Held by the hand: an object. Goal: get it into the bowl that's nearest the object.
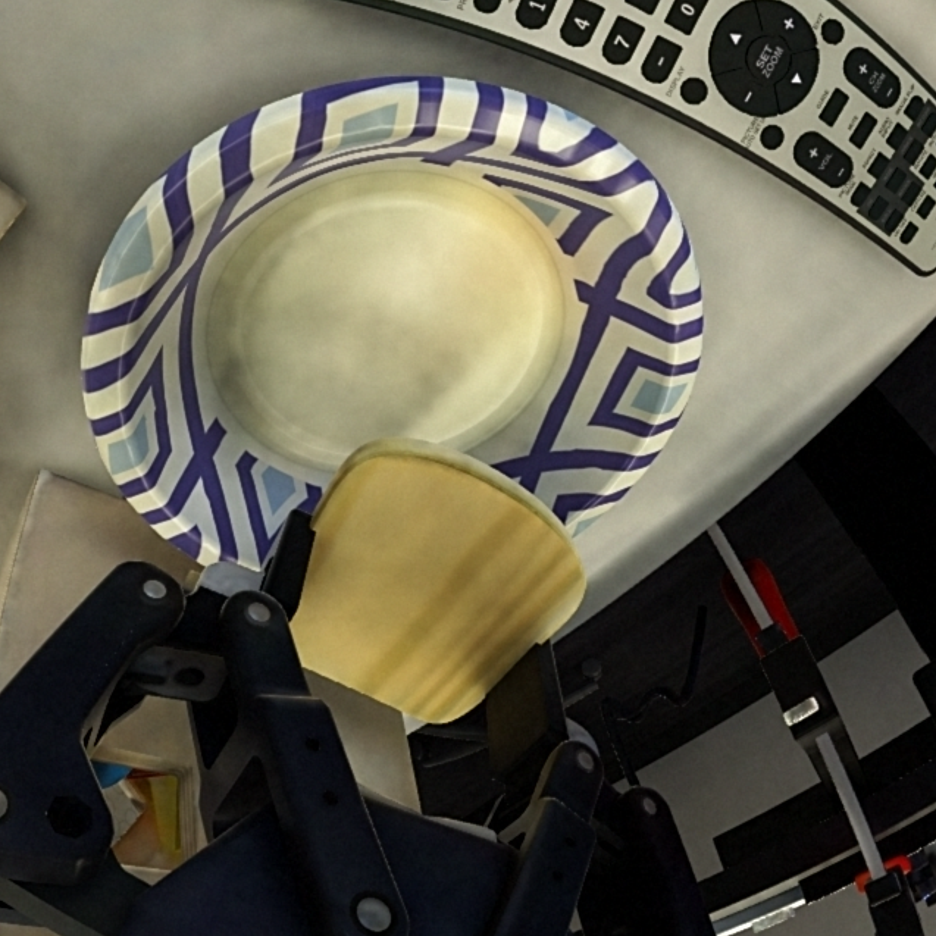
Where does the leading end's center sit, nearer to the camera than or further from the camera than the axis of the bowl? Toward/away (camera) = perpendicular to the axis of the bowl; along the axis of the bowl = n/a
Further
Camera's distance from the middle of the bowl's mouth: 15.8 cm
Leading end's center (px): [422, 581]
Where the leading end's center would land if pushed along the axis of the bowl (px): [406, 513]
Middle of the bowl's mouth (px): [409, 410]

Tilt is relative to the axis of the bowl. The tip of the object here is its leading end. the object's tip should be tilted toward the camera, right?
yes

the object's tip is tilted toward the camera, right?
no
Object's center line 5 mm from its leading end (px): [422, 593]

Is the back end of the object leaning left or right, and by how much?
Left, 8°
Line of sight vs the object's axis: 36°
